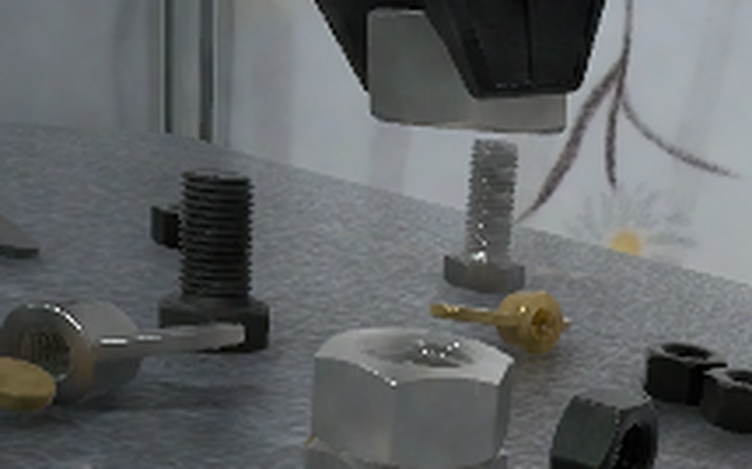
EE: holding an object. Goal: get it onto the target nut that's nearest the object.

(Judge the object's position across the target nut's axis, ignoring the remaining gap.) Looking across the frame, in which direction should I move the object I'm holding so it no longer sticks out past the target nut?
To the left.

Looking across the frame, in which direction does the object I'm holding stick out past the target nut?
To the right.

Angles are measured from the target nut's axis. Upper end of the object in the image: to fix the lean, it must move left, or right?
right
